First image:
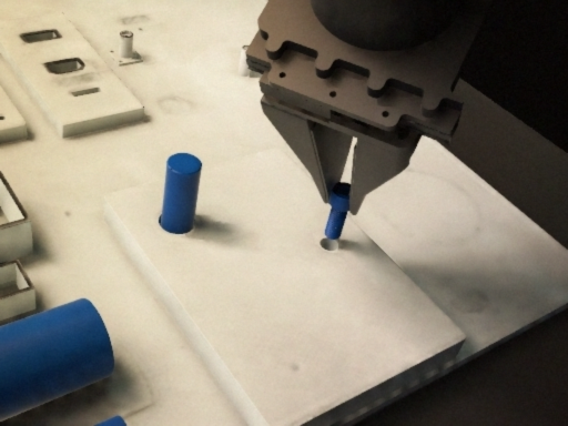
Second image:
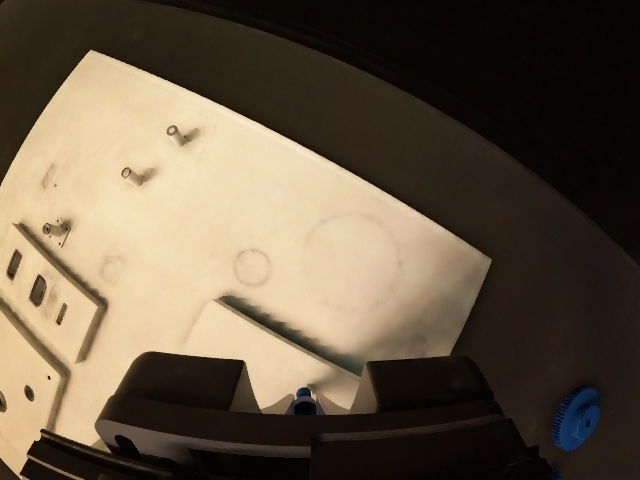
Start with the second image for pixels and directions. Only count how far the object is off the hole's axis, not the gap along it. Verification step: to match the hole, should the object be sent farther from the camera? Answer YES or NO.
YES
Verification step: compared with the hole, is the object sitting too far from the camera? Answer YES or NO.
NO
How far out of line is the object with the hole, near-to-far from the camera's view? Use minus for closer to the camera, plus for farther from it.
-2.1 mm
